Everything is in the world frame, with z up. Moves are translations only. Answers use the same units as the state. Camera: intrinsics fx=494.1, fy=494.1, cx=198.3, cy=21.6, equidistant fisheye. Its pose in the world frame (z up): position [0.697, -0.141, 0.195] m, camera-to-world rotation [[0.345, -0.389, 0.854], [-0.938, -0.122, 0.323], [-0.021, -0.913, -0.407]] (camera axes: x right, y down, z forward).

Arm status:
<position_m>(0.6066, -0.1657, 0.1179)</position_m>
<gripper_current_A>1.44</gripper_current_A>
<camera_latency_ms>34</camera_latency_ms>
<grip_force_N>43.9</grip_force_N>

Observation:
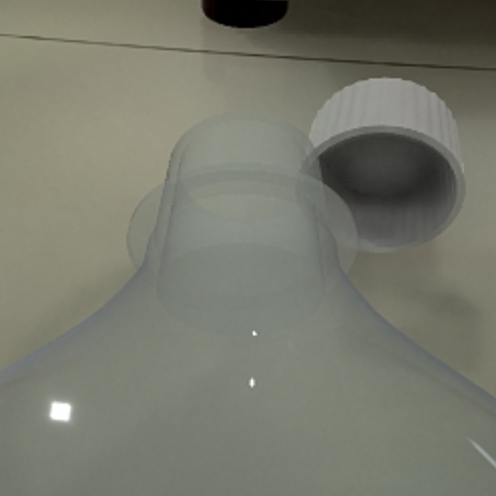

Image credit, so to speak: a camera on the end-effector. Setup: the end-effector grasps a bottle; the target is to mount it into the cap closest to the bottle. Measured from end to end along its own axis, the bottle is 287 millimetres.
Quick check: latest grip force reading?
43.9 N
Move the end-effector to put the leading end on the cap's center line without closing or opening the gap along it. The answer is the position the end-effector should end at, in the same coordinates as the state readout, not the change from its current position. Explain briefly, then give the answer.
Now at (0.6066, -0.1657, 0.1179)
Move by (0.0000, -0.0233, -0.0043)
x: 0.6066 + 0.0000 = 0.6066
y: -0.1657 - 0.0233 = -0.1890
z: 0.1179 - 0.0043 = 0.1136
Answer: (0.6066, -0.1890, 0.1136)
